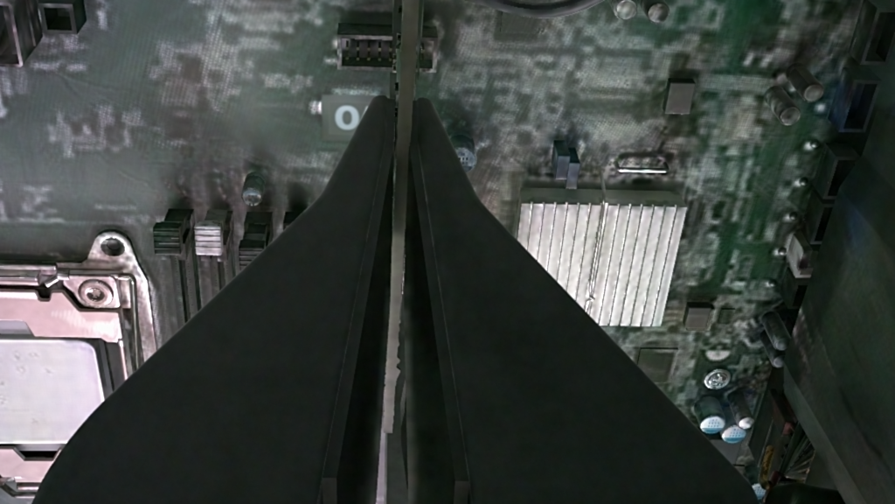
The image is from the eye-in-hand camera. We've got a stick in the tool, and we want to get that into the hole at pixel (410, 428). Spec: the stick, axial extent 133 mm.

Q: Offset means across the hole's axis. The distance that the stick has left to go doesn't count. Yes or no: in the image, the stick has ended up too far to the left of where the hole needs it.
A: Yes

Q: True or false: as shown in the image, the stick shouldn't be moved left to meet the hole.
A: True

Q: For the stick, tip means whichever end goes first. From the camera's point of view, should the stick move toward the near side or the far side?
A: Toward the near side.

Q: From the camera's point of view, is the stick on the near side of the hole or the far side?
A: The far side.

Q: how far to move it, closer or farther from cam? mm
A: closer, 1.5 mm

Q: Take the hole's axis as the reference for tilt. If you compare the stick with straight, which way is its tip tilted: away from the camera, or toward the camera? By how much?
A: Away from the camera, 19.2 degrees

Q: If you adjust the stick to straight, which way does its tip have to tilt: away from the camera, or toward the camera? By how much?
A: Toward the camera, 19.2 degrees
